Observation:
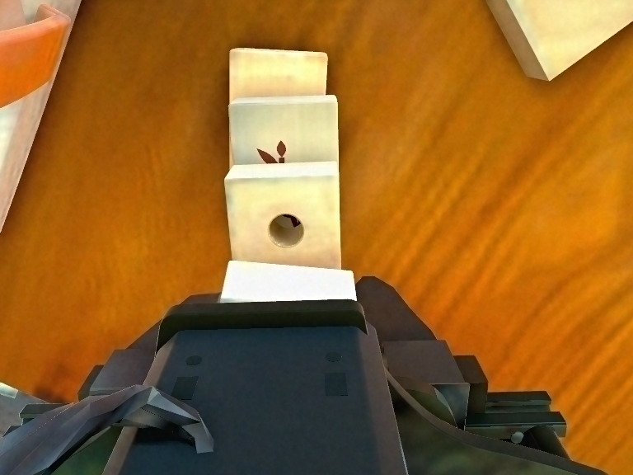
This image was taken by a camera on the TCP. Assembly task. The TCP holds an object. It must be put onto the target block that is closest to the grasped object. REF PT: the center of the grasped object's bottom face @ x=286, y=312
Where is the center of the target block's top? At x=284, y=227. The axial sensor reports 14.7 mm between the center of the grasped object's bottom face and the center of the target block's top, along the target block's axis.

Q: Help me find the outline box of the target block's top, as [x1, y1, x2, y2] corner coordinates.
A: [223, 173, 342, 278]
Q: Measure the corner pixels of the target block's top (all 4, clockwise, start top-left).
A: x=223, y=178, x=339, y=173, x=342, y=275, x=233, y=278
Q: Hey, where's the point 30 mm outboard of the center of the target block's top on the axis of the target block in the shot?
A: x=275, y=272
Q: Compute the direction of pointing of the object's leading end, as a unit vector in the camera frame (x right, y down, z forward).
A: [-0.02, -0.50, 0.86]
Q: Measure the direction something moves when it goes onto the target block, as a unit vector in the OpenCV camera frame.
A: [0.01, -0.34, 0.94]
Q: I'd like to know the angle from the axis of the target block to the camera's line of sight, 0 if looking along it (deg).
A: 19°
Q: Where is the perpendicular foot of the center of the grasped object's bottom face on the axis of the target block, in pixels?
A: x=280, y=247
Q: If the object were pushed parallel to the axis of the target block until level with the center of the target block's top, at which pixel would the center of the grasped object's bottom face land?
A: x=289, y=288
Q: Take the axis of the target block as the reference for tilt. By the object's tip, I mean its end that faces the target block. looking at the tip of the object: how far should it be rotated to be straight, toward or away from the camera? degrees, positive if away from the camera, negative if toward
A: +10°
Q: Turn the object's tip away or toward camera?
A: away
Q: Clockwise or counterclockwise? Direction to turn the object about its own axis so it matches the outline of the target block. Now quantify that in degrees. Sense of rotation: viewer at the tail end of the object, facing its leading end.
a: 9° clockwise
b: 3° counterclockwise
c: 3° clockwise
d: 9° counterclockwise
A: d
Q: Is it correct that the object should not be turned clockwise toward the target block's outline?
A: Yes
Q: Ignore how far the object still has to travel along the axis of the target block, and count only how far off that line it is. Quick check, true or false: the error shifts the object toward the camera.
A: False
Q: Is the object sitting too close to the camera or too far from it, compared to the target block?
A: Too far
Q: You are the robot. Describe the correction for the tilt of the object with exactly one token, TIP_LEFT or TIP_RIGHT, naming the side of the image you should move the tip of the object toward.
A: TIP_RIGHT
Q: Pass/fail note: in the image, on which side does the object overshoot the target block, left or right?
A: Right
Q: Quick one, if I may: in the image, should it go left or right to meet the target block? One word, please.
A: left
